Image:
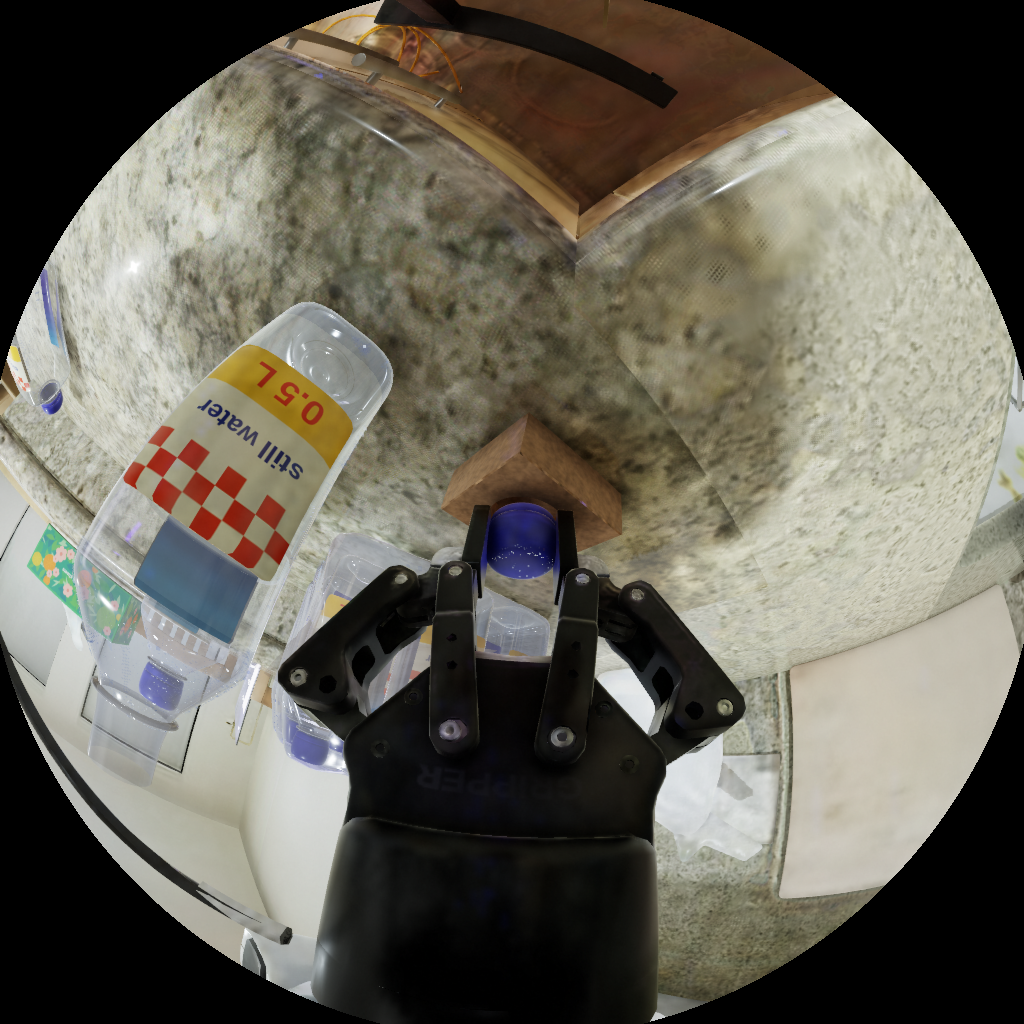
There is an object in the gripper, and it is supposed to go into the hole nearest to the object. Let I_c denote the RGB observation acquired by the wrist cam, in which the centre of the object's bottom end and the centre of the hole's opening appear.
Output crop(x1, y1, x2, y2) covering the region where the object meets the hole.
crop(440, 440, 580, 580)
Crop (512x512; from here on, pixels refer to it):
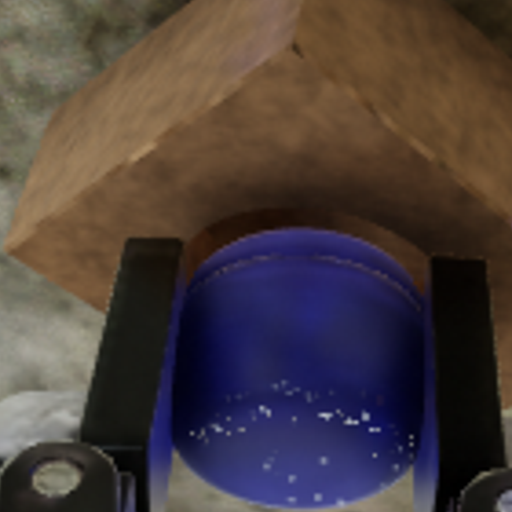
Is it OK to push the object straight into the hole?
No. Tilt the object's tail end 5° left, pivoting on its leading end. Move the object 6.7 mm away from the camera. Then guide it straight in.
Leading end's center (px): (304, 298)
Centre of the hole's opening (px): (313, 300)
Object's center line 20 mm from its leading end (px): (295, 437)
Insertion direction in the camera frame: [0.16, -0.78, 0.60]
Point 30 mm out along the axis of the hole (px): (276, 504)
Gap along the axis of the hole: 4.8 mm
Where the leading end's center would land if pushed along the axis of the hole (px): (309, 267)
